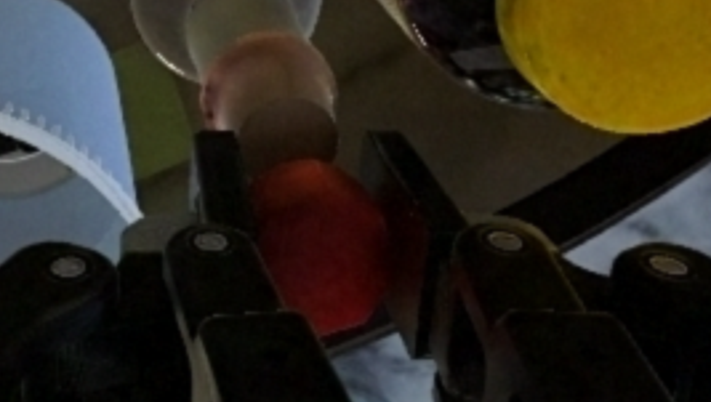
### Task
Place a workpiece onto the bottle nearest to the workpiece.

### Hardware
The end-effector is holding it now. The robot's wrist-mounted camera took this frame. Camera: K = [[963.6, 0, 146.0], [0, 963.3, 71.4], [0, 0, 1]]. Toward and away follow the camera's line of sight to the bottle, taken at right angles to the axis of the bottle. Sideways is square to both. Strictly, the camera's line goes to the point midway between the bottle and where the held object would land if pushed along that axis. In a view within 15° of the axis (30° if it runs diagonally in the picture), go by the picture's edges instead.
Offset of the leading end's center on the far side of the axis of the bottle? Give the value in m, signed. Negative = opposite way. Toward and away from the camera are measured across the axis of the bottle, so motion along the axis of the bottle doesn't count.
0.010
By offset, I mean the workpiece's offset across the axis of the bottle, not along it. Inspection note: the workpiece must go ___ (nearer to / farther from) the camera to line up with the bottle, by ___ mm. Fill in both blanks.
Nearer to, 10 mm
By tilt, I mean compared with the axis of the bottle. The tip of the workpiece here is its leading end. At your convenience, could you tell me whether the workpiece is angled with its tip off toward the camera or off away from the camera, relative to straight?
Away
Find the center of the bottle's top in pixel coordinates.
(287,144)
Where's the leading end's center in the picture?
(300,227)
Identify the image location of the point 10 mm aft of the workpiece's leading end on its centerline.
(312,255)
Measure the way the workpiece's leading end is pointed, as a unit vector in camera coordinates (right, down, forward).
[-0.03, -0.29, 0.96]
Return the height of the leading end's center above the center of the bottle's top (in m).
0.010 m
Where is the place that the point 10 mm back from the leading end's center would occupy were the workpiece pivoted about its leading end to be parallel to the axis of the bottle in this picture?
(312,259)
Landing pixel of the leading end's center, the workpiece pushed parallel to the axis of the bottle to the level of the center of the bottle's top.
(289,196)
